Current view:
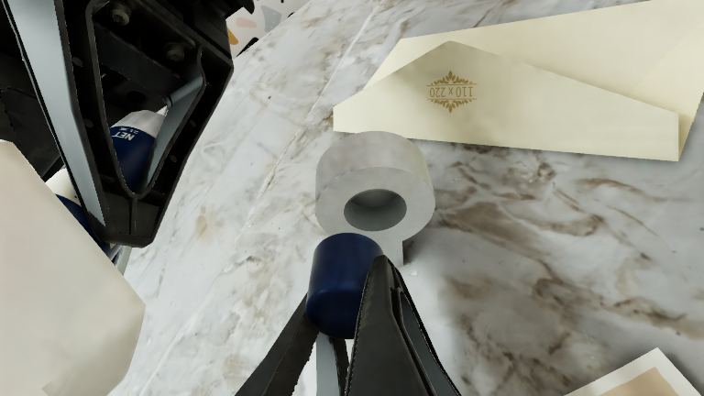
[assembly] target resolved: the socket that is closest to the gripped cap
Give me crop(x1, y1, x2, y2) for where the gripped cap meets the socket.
crop(210, 90, 480, 360)
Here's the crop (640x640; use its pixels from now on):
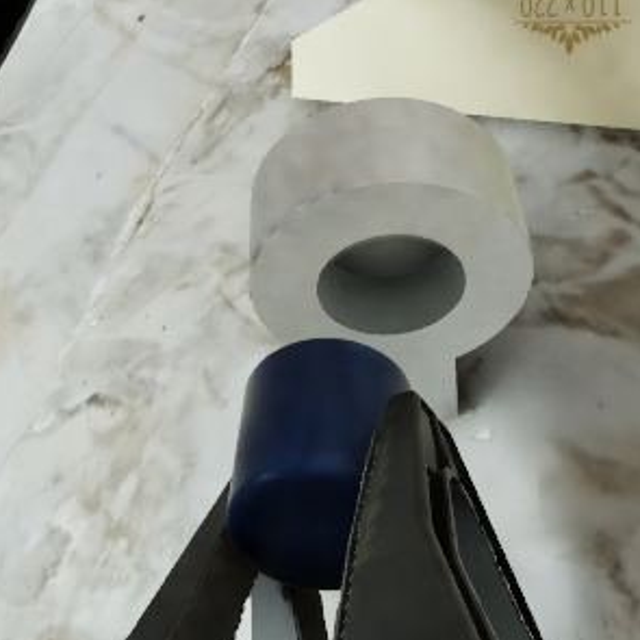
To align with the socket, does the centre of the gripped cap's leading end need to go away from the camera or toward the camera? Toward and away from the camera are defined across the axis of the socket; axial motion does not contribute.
away
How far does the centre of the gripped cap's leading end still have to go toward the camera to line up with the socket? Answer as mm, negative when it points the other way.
-9.3
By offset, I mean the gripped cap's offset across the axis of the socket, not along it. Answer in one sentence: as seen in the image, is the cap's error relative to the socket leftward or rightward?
Its error is leftward.
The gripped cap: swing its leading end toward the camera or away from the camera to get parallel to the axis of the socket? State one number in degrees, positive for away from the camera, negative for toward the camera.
-11
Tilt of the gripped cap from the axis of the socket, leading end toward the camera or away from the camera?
away
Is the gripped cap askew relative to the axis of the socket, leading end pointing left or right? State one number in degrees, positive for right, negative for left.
3
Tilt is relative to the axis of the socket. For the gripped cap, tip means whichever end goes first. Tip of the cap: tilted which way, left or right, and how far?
3° to the right
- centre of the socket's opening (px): (391, 287)
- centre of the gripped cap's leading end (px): (328, 401)
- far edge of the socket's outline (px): (393, 334)
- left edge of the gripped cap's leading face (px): (245, 404)
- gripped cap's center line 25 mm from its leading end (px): (322, 534)
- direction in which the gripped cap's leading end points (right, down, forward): [0.03, -0.57, 0.82]
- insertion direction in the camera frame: [-0.04, -0.72, 0.70]
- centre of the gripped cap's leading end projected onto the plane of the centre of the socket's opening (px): (322, 257)
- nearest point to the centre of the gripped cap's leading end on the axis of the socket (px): (407, 429)
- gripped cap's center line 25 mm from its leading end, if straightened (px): (335, 554)
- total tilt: 12°
